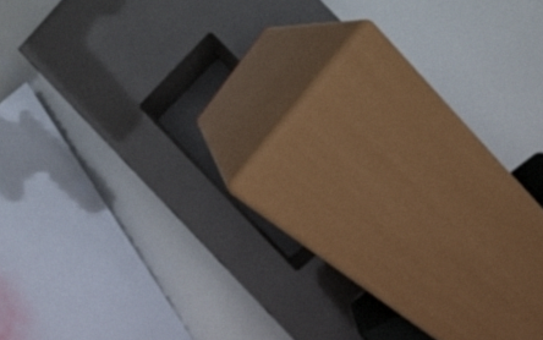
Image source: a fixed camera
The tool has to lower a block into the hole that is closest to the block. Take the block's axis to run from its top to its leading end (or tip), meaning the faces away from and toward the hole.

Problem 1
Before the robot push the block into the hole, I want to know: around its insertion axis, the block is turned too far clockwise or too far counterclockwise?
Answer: Too far counterclockwise

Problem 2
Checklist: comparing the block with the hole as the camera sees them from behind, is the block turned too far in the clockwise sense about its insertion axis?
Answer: No

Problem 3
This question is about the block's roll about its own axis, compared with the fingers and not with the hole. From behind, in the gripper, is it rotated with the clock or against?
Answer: against

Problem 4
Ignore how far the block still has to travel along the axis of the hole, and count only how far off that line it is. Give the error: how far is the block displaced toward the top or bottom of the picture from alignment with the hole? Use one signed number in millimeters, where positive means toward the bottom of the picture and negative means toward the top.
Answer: +3 mm

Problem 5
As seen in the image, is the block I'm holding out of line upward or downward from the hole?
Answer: downward

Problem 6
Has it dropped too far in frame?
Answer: Yes

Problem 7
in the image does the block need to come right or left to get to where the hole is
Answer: left

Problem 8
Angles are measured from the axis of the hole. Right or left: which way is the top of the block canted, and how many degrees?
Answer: Right, 13 degrees

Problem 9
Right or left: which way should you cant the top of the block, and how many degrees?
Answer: Left, 13 degrees

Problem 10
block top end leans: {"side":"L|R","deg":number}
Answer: {"side":"R","deg":13}

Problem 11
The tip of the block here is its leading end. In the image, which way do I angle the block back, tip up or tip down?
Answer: Tip down
